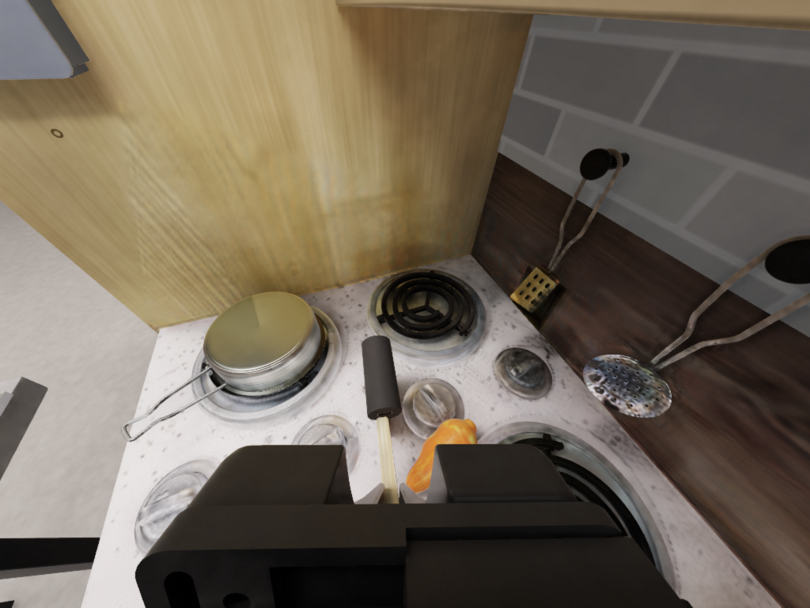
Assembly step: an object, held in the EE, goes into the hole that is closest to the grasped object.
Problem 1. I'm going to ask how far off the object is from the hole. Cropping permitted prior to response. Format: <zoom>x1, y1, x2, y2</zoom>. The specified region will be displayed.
<zoom>310, 380, 410, 480</zoom>
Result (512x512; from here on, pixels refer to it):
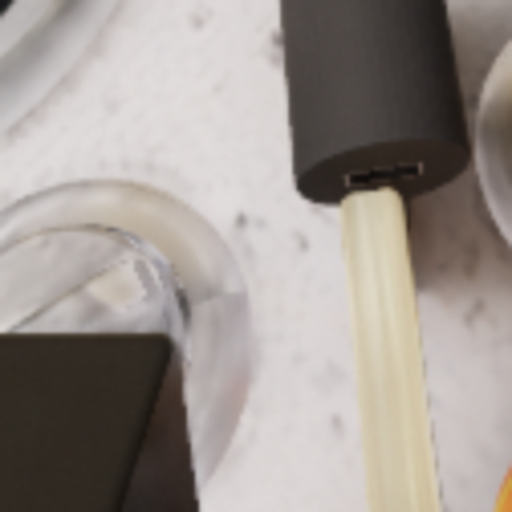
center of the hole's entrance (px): x=384, y=174
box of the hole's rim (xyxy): [347, 162, 419, 185]
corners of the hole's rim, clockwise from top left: x=347, y=175, x=419, y=162, x=419, y=173, x=348, y=185
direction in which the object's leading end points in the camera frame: [-0.18, -0.61, 0.77]
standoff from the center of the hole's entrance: 2 mm
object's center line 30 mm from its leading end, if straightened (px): x=401, y=469
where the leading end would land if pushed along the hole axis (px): x=367, y=177

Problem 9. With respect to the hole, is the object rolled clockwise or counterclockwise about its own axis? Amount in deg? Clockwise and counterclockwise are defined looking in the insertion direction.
Can't tell exactly from this view: somewhere between 10° clockwise and 19° counterclockwise. I'd look again from closer, or from another side.

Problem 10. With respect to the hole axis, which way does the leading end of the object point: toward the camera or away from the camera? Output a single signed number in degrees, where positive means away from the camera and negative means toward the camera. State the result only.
10

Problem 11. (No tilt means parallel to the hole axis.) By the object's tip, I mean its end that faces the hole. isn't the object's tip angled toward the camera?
no
